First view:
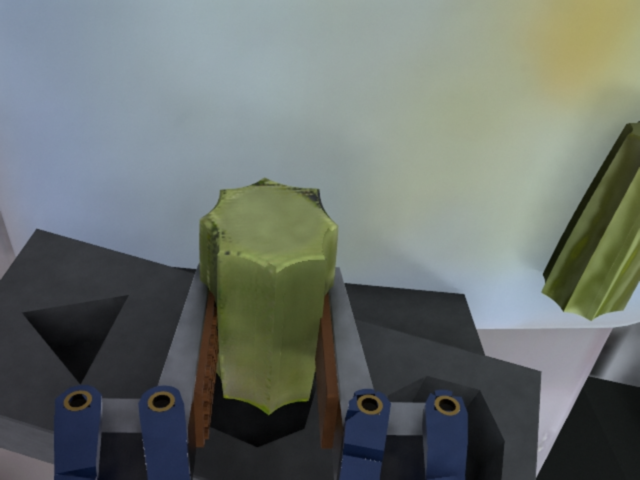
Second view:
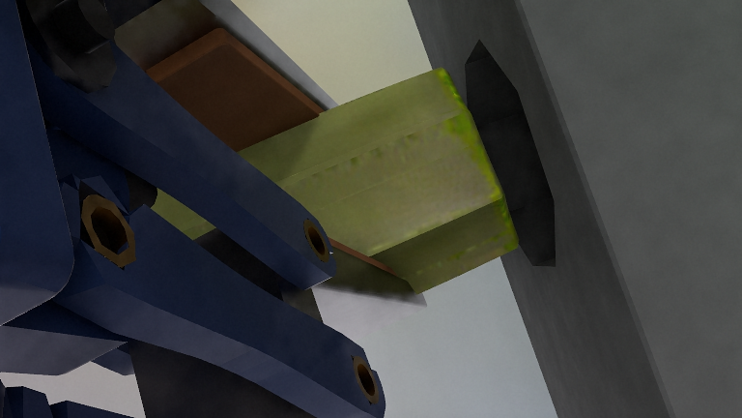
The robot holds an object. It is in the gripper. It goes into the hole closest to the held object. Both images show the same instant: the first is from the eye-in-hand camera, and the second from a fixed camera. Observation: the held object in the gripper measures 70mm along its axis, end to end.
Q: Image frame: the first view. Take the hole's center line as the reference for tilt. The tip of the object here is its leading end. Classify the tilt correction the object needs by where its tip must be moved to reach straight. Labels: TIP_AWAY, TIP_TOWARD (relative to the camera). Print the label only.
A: TIP_AWAY
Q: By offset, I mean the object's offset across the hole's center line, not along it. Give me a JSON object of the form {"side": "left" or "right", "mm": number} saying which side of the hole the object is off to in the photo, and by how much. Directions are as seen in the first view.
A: {"side": "right", "mm": 3.3}
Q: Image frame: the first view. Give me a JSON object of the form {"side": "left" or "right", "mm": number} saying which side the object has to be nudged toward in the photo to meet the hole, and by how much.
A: {"side": "left", "mm": 3.3}
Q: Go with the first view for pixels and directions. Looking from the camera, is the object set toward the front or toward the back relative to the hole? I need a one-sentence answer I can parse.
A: It is set toward the back.
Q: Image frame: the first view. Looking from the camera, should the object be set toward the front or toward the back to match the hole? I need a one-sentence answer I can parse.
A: It should be set toward the front.
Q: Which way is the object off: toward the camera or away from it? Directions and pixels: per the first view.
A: Away from the camera, 4.3 mm.
